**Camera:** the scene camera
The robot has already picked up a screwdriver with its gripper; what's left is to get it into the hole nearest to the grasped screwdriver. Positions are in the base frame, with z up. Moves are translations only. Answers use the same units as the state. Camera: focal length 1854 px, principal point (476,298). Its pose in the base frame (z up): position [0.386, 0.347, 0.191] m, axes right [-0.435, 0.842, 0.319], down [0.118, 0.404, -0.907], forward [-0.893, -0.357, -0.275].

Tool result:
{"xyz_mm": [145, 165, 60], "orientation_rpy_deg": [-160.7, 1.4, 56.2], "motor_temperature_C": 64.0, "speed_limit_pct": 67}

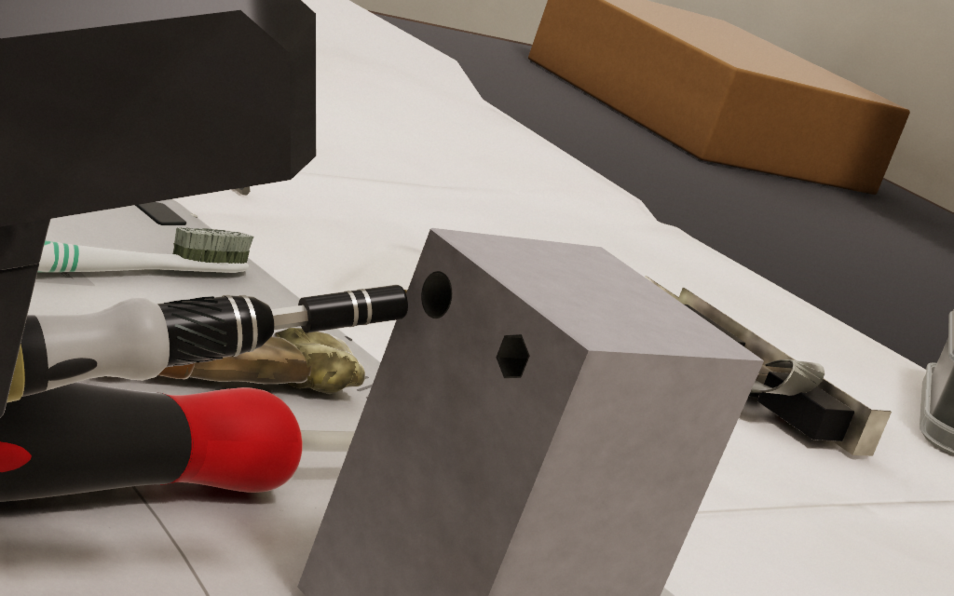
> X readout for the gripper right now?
145 mm

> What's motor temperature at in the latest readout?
64.0 C

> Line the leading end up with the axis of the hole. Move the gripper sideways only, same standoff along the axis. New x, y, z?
[145, 165, 62]
